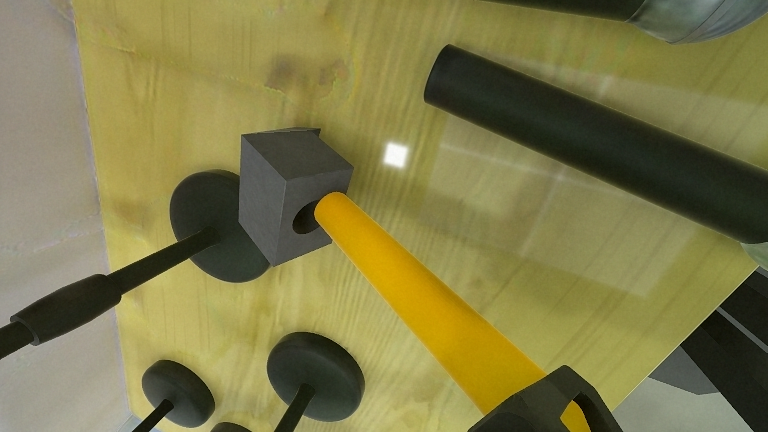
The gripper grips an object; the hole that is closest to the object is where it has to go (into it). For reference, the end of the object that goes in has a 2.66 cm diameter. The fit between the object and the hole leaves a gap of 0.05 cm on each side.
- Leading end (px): (328, 205)
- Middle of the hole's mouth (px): (311, 217)
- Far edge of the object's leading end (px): (335, 213)
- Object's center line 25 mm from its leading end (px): (352, 230)
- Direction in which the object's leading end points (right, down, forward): [-0.67, -0.61, 0.43]
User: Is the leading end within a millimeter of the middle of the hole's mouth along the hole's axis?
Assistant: Yes
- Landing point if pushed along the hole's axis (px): (328, 205)
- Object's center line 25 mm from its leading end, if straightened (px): (353, 229)
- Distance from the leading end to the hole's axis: 13.1 mm
